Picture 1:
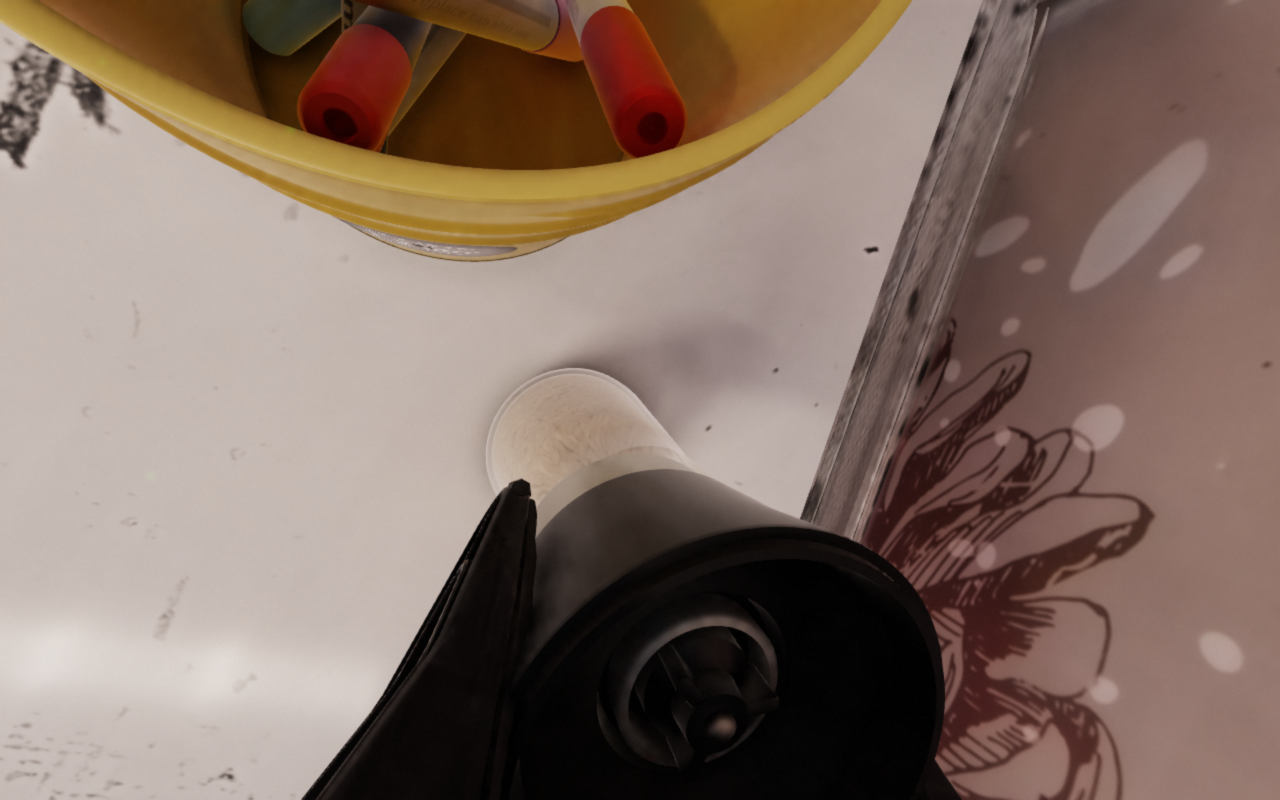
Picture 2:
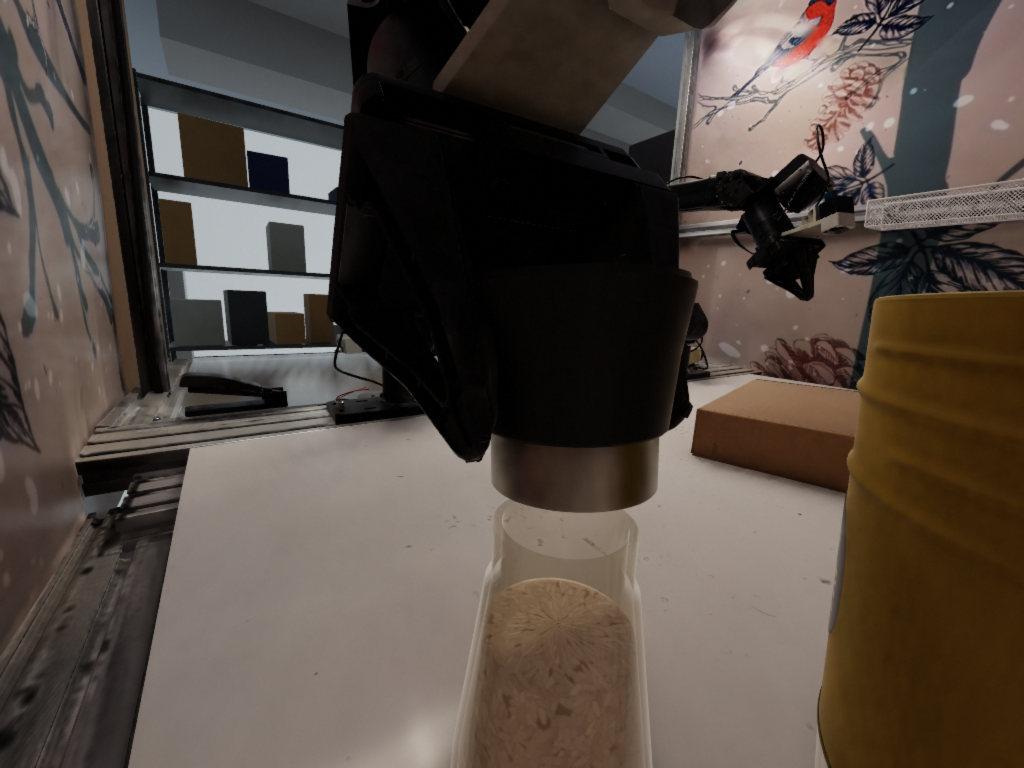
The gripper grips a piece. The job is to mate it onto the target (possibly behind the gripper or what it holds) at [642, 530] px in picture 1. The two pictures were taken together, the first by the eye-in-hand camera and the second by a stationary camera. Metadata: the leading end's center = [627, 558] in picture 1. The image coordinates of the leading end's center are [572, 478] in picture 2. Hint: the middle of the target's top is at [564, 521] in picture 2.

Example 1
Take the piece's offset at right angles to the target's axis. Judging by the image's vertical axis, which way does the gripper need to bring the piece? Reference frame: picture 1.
Up
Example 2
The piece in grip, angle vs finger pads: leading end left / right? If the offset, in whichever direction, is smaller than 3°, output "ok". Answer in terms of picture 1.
ok
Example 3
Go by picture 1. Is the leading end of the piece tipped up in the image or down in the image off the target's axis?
up
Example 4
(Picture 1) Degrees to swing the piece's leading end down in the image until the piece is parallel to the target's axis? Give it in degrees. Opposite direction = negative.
4
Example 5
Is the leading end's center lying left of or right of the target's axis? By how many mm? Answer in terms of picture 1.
left, 7 mm
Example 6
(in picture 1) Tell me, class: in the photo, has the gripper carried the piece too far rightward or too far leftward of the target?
It has carried it too far leftward.
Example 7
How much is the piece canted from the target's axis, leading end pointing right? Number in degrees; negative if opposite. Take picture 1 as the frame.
2
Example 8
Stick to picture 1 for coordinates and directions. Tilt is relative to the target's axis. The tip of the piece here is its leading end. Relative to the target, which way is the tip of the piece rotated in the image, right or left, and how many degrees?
Right, 2 degrees
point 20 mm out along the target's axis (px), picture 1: [673, 565]
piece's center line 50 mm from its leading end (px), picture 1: [724, 736]
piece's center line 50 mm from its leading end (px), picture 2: [573, 303]
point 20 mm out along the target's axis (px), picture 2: [568, 453]
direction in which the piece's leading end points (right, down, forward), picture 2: [0.01, 0.99, 0.12]
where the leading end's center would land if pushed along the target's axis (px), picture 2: [570, 510]
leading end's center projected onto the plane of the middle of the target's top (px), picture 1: [615, 541]
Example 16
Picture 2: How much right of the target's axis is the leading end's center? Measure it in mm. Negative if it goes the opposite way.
1
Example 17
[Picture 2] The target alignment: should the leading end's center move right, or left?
left
